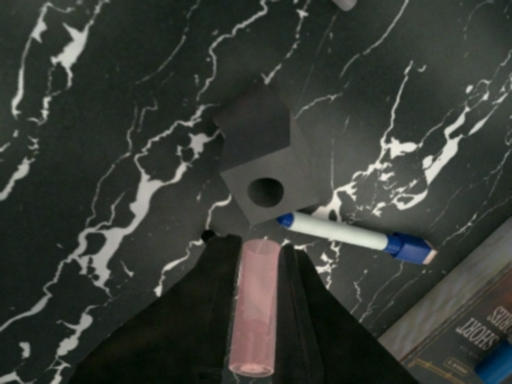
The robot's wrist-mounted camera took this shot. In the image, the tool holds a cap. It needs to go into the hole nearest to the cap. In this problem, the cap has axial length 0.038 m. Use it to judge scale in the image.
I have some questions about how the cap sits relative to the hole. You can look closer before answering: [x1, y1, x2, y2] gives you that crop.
[120, 104, 400, 384]
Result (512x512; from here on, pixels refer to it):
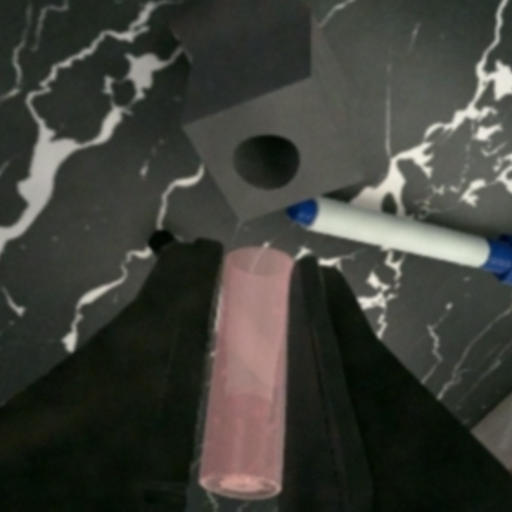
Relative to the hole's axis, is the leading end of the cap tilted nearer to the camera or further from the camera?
Nearer
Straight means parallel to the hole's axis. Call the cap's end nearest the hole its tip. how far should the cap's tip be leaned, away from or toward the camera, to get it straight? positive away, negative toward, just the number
+21.6°
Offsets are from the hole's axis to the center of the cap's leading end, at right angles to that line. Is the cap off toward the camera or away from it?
toward
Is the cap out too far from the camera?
No
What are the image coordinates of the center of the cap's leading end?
(260, 262)
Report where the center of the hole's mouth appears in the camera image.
(266, 161)
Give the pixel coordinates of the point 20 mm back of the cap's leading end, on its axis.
(250, 372)
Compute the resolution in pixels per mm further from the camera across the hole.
4.1
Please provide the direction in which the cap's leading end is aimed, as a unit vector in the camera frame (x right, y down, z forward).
[0.08, -0.84, 0.54]
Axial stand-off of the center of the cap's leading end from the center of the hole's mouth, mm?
33 mm
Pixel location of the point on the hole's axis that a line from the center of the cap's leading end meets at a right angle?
(259, 274)
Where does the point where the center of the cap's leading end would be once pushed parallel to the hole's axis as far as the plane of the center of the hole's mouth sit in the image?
(267, 150)
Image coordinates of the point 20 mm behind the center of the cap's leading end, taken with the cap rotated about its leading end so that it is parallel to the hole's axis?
(255, 346)
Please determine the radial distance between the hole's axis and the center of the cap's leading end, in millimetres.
3
